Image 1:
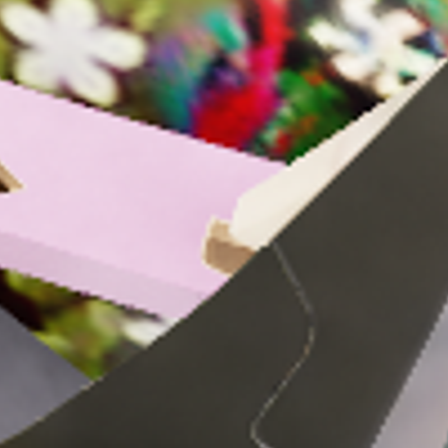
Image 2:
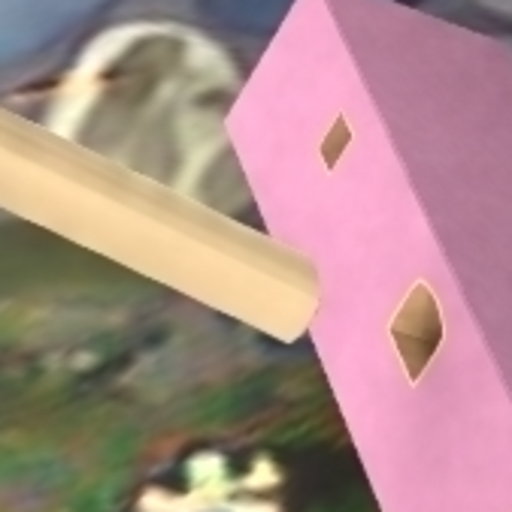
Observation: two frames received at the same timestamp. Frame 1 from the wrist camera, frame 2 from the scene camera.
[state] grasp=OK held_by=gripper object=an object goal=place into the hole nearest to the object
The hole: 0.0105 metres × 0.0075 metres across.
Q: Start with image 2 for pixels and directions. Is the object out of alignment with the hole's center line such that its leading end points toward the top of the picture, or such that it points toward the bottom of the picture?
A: down
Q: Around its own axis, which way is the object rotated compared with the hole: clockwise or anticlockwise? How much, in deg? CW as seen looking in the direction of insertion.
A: 0°
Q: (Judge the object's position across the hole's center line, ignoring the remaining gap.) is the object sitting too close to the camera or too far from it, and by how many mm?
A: too far from the camera, 2 mm
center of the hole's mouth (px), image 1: (241, 252)
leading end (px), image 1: (265, 227)
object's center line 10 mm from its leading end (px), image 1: (280, 219)
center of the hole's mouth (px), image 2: (418, 328)
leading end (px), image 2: (305, 298)
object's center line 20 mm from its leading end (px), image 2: (142, 222)
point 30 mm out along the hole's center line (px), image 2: (171, 248)
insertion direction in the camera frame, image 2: [0.83, 0.27, 0.48]
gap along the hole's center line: 13 mm
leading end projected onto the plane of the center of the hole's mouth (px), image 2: (407, 331)
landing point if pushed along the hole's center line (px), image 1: (254, 245)
